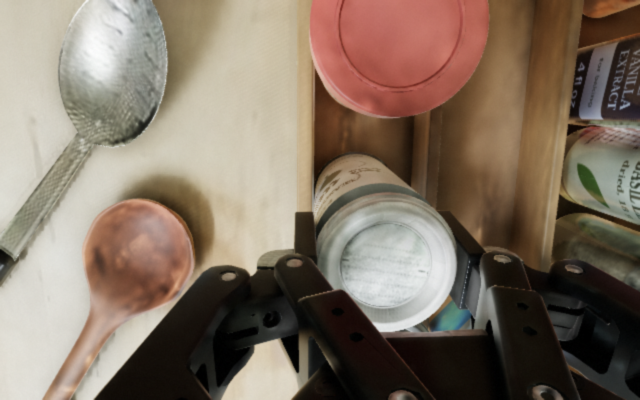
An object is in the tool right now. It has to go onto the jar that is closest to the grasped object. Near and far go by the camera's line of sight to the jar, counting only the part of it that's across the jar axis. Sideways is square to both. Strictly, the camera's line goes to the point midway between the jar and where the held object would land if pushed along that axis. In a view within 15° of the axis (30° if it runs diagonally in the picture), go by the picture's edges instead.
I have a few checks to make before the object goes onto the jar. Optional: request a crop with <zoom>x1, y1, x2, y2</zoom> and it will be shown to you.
<zoom>250, 120, 530, 400</zoom>
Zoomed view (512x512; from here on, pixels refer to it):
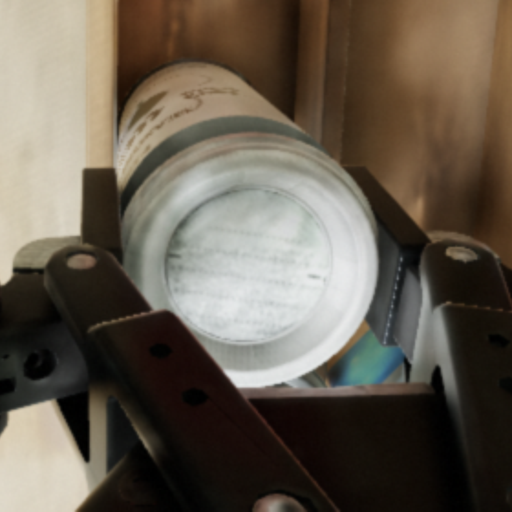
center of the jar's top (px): (236, 239)
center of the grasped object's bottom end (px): (245, 261)
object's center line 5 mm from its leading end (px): (250, 272)
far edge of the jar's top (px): (281, 346)
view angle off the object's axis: 26°
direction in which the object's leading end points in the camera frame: [-0.03, -0.26, 0.96]
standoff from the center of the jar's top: 0.7 cm
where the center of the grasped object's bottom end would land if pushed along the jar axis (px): (240, 248)
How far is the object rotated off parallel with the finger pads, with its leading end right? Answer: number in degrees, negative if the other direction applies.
+2
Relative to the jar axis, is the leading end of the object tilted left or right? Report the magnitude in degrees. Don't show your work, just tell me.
0°
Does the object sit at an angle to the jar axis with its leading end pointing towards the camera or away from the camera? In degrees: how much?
4° towards
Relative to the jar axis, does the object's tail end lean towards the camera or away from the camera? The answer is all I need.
away
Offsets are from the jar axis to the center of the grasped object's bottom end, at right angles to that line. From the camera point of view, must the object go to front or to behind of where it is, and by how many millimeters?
To front, 2 mm
